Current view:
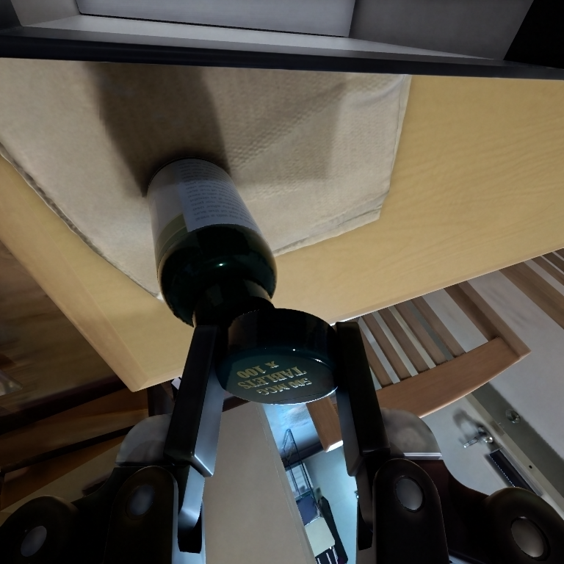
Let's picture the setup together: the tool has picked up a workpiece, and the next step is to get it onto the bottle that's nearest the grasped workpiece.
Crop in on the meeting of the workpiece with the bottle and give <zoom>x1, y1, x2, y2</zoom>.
<zoom>140, 190, 390, 440</zoom>
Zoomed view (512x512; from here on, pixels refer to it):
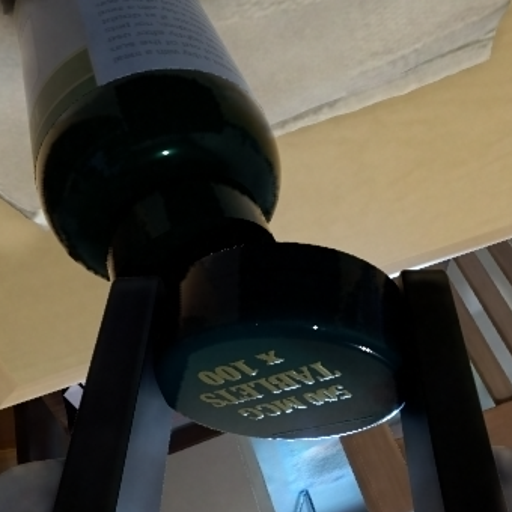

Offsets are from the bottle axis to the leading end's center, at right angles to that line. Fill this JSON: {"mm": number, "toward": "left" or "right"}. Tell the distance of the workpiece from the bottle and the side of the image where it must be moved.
{"mm": 11.3, "toward": "left"}

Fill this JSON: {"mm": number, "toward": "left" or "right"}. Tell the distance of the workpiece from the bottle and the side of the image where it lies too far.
{"mm": 11.3, "toward": "right"}

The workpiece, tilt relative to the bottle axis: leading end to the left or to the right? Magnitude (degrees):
Right, 23 deg

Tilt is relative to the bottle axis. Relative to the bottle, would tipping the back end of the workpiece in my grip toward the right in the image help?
Yes
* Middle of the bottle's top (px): (200, 277)
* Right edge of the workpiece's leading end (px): (405, 305)
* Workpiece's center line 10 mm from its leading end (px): (283, 369)
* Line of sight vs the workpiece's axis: 59 deg
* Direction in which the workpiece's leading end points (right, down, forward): [0.02, -0.72, 0.69]
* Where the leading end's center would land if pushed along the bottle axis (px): (257, 251)
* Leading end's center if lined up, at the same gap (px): (223, 342)
